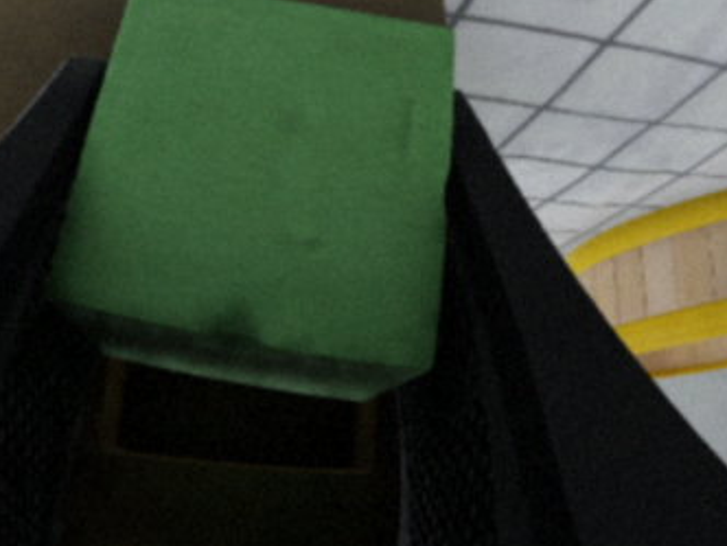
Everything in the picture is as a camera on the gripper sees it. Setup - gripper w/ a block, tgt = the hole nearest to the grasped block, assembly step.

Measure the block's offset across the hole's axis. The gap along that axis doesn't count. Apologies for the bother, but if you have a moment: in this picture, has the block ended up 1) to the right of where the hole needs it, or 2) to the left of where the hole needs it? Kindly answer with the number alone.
1

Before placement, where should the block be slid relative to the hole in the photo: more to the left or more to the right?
It should be slid more to the left.

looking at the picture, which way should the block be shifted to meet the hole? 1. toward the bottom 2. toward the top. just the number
1

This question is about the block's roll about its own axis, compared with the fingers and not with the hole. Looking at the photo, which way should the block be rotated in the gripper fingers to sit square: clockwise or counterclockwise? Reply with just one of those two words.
counterclockwise

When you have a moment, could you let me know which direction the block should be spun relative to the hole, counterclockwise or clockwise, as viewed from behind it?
Counterclockwise
